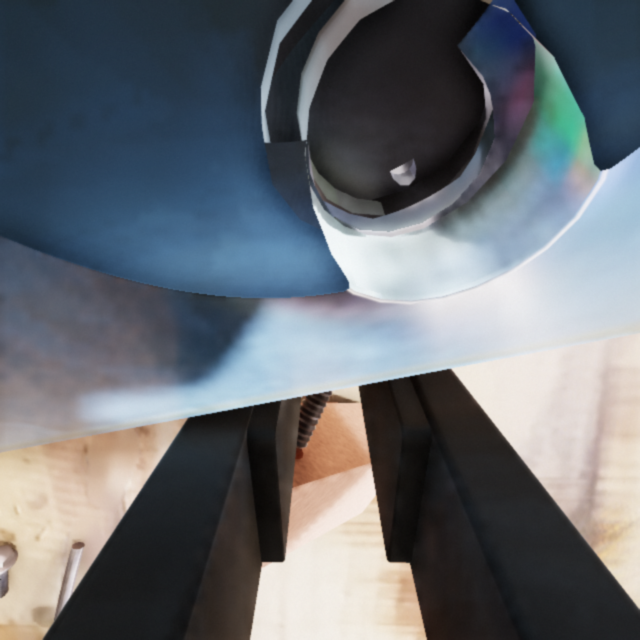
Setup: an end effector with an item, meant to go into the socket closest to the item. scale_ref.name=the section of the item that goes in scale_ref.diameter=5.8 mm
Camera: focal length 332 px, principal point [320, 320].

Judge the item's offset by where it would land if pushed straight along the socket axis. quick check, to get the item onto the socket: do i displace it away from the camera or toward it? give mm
toward the camera, 1.8 mm

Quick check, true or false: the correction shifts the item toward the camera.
True

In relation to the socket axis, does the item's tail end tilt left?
Yes

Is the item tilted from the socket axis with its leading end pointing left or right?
Right

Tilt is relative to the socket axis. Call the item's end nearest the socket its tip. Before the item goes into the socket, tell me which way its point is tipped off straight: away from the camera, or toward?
Toward

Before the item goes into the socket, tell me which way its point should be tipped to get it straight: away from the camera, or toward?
Away

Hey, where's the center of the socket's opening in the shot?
[291, 448]

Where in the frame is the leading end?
[295, 443]

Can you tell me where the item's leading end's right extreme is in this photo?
[305, 449]

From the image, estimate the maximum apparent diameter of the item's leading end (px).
24

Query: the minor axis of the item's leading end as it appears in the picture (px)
9

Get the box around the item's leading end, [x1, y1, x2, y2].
[284, 436, 305, 450]

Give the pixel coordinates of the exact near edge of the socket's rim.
[286, 454]

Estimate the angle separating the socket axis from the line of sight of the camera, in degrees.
59

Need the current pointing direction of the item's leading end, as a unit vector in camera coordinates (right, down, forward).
[-0.43, 0.90, 0.02]

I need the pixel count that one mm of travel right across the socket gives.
4.4

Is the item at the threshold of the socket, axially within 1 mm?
Yes

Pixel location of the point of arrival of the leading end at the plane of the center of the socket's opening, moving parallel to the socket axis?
[293, 445]

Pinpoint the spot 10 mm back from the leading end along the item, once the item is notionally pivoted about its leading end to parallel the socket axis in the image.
[317, 410]
